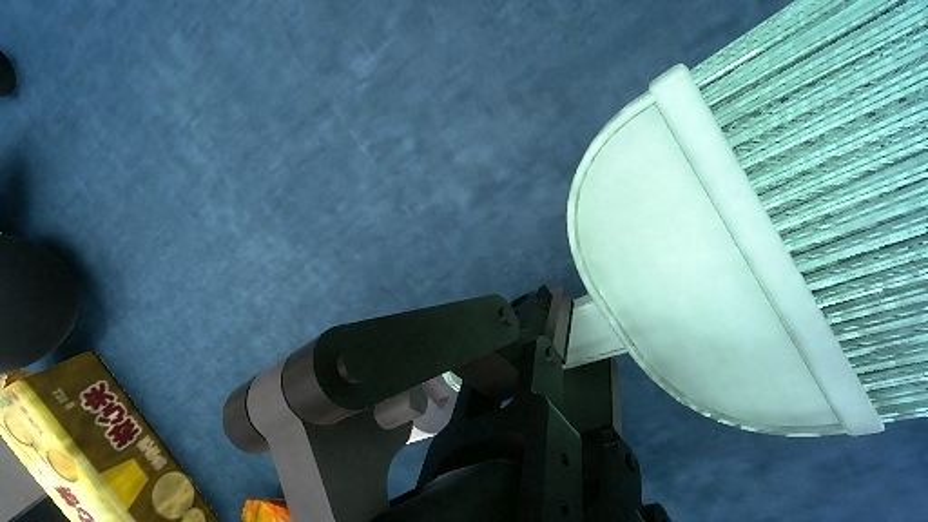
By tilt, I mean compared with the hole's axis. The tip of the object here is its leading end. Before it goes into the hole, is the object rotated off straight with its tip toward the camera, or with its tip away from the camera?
It's rotated with its tip toward the camera.
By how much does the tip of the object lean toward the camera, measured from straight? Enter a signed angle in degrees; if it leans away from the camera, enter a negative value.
6.9°
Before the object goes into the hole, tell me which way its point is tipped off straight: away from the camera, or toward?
Toward
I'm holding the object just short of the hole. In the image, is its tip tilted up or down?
Up
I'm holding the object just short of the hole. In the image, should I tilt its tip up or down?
Down
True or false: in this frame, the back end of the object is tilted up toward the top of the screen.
False
